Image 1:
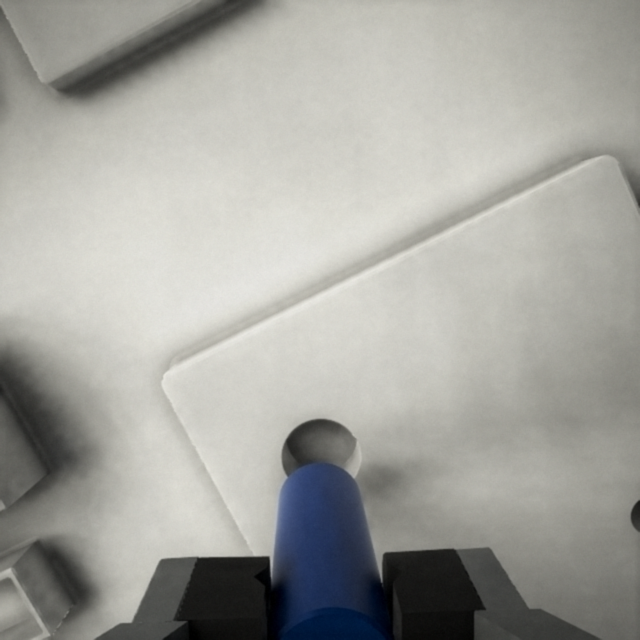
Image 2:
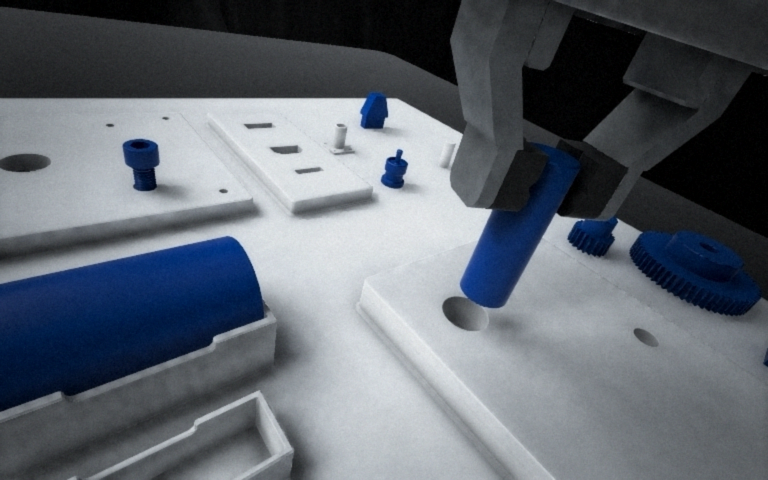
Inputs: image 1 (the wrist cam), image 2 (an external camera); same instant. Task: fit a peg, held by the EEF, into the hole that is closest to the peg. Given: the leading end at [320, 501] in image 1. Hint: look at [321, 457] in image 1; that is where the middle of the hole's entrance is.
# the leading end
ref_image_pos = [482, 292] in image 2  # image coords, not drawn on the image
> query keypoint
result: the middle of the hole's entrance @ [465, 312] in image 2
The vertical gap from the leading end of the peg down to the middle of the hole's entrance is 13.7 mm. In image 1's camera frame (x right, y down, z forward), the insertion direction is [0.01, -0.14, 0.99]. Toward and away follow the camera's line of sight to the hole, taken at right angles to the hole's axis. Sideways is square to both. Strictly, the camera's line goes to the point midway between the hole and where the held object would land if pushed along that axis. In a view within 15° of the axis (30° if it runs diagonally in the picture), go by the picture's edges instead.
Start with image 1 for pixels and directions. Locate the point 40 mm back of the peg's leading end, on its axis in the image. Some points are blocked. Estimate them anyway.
[328, 627]
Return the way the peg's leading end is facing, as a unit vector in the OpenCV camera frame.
[-0.03, -0.12, 0.99]
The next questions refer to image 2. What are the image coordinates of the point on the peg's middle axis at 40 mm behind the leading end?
[536, 184]
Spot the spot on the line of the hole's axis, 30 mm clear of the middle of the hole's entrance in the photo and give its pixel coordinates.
[496, 245]
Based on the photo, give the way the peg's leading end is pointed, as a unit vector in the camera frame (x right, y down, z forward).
[-0.24, 0.81, 0.53]
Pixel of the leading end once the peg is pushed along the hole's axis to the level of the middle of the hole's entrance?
[469, 320]
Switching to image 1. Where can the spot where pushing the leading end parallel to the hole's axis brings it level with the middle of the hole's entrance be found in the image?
[320, 474]
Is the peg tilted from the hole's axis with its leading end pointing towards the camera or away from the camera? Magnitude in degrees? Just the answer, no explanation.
Away, 1°
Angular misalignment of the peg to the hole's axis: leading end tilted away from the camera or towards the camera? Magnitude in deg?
Away, 1°
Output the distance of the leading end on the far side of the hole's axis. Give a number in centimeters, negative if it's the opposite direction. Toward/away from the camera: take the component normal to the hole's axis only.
+0.39
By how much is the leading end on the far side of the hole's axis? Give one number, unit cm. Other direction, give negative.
+0.39
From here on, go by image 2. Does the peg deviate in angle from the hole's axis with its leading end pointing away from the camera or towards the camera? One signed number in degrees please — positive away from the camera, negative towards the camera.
-2
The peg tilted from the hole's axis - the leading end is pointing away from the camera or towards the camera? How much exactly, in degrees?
Towards, 2°
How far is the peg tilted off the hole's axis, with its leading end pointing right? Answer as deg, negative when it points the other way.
-1
